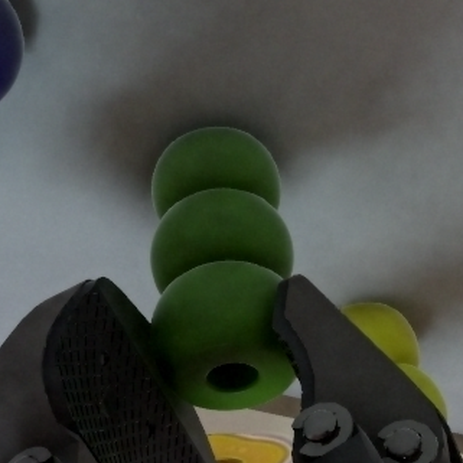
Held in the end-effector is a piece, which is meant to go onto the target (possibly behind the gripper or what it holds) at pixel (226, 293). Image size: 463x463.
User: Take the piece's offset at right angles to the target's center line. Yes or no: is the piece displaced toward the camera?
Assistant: Yes
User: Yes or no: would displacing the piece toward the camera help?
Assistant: No
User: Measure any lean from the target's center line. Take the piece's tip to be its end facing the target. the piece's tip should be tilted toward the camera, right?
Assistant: yes
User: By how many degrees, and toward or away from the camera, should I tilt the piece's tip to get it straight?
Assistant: 2 degrees, toward the camera.
